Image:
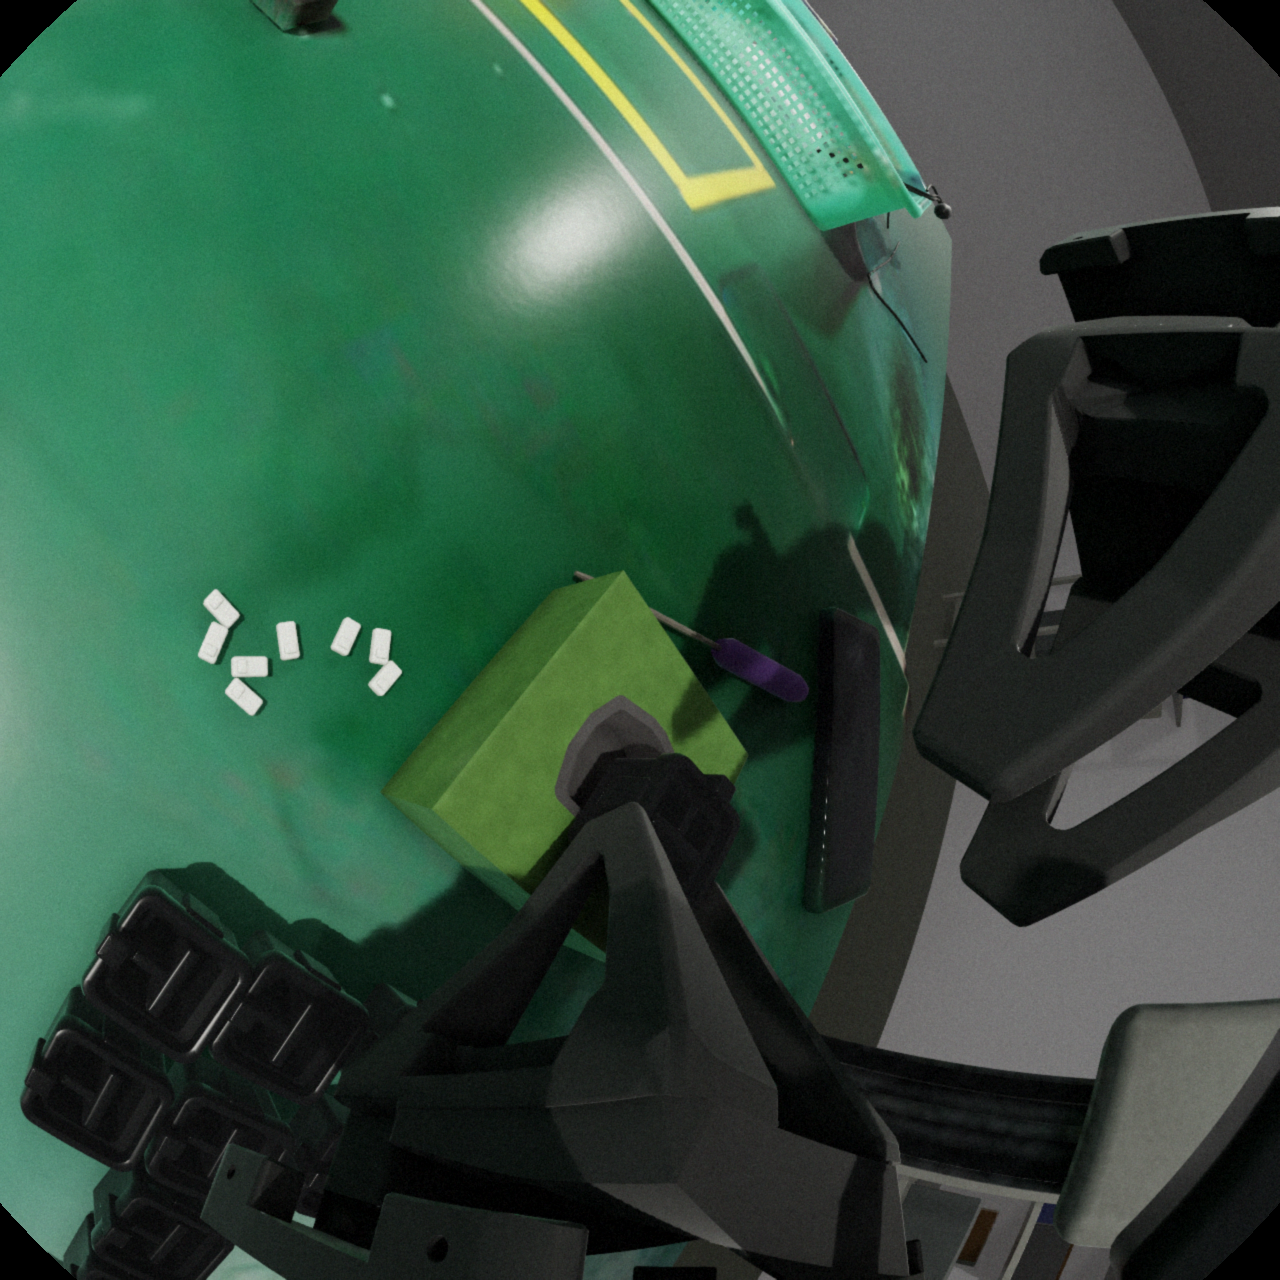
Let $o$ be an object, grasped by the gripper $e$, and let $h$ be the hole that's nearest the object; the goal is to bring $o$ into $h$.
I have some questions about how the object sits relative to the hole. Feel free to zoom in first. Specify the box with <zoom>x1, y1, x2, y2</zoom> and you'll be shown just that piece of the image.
<zoom>460, 590, 880, 1010</zoom>
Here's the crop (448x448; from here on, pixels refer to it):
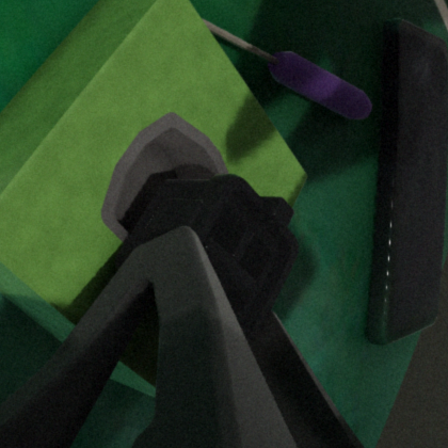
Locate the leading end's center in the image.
x=173, y=251
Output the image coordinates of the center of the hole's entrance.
x=176, y=205
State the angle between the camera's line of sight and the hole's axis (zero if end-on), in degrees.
44°
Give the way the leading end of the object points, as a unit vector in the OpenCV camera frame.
[-0.66, 0.14, 0.73]
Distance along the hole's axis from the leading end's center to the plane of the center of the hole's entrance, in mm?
2 mm
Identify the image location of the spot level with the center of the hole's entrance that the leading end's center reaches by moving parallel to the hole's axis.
x=168, y=250
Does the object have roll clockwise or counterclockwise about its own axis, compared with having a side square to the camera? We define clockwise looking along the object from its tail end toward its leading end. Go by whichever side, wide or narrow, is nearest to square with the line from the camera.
Clockwise
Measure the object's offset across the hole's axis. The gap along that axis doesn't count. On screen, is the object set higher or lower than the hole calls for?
lower
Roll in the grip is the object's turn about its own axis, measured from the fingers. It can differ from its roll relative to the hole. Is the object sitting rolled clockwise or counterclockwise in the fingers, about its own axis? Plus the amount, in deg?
Counterclockwise, 2°
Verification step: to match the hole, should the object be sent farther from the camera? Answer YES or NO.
YES
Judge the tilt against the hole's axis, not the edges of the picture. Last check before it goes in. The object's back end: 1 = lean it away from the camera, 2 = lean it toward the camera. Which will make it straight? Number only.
1
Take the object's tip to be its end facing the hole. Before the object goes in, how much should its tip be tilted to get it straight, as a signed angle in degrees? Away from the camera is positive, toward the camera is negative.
-4°
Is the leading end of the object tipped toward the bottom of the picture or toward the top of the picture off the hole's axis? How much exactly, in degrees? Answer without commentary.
Down, 1°
